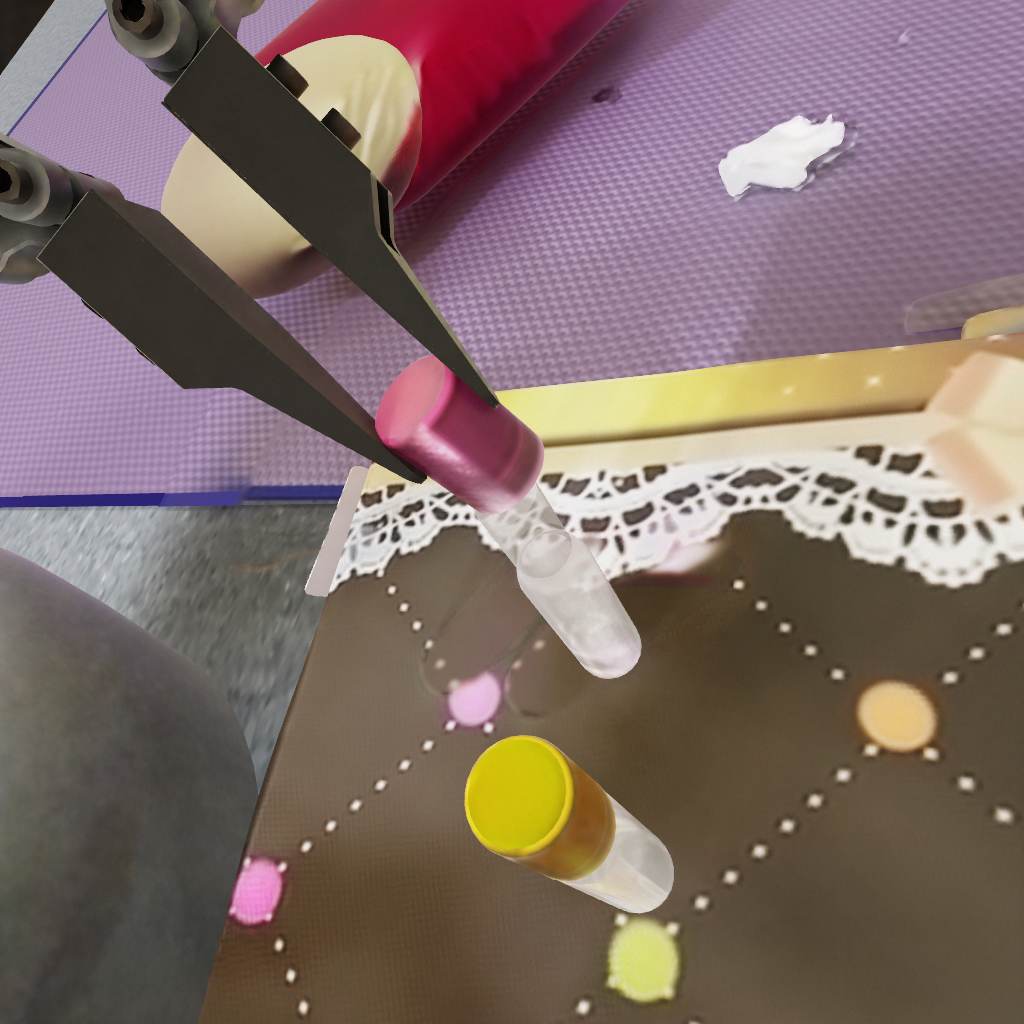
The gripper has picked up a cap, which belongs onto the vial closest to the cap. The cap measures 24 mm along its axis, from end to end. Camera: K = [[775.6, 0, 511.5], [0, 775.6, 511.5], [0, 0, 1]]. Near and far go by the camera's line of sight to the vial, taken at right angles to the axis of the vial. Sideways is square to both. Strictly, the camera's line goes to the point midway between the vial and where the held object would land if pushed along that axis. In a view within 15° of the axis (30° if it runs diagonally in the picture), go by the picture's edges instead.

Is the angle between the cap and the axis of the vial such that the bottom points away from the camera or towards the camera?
towards

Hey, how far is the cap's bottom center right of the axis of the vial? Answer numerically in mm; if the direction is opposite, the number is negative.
2.6

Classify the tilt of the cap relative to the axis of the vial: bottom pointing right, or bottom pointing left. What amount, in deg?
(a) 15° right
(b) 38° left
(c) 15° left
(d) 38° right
a
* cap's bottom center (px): (505, 471)
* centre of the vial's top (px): (504, 495)
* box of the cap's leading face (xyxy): [469, 430, 544, 514]
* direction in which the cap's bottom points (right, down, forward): [0.62, 0.46, 0.63]
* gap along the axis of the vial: 6.3 mm
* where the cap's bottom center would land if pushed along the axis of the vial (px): (518, 491)
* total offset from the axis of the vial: 2.8 mm
